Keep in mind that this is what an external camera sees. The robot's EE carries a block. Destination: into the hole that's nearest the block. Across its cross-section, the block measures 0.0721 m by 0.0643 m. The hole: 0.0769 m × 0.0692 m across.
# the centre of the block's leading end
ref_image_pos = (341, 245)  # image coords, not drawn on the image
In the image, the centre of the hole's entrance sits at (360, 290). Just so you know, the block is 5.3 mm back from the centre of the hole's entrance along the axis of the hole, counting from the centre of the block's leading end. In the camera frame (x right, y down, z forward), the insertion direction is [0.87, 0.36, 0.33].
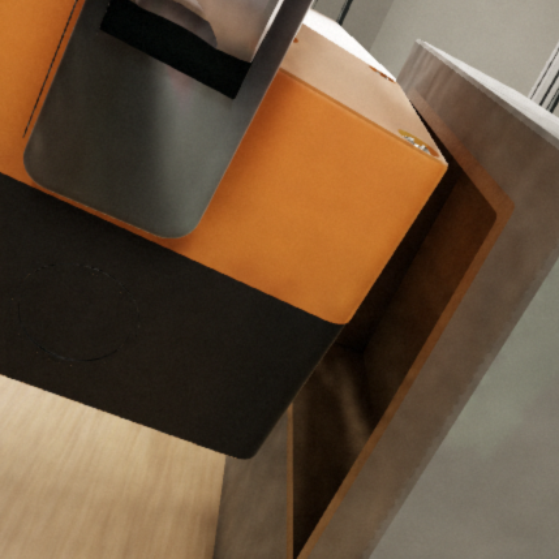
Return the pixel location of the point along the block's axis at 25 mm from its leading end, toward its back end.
(233, 190)
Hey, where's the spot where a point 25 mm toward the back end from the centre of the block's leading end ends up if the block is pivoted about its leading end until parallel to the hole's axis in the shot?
(228, 200)
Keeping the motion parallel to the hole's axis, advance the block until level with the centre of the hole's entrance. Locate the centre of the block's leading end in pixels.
(363, 254)
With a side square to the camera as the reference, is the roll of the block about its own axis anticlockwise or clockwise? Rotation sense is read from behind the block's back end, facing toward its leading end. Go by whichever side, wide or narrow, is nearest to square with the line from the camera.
Clockwise
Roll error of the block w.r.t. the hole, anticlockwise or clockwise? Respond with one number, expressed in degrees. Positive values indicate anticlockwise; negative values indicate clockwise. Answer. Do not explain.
-1
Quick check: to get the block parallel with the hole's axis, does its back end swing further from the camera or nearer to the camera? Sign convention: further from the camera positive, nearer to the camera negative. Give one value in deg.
0
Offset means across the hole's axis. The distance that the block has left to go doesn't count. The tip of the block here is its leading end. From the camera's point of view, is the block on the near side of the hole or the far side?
The far side.
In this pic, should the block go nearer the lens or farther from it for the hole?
Nearer
